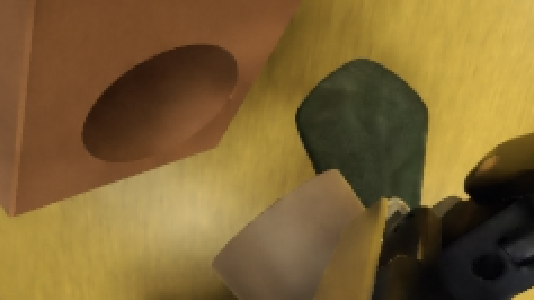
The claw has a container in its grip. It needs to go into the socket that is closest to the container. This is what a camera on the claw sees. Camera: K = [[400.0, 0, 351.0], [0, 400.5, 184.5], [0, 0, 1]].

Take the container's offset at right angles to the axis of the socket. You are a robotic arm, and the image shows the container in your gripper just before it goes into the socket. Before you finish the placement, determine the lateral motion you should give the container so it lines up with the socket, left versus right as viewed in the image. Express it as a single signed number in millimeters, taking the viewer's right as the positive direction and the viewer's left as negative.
-4 mm

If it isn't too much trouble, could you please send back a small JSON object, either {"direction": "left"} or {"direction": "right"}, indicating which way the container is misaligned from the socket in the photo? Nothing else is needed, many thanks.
{"direction": "right"}

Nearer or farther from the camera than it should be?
farther

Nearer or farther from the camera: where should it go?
nearer

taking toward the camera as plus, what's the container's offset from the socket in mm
-9 mm
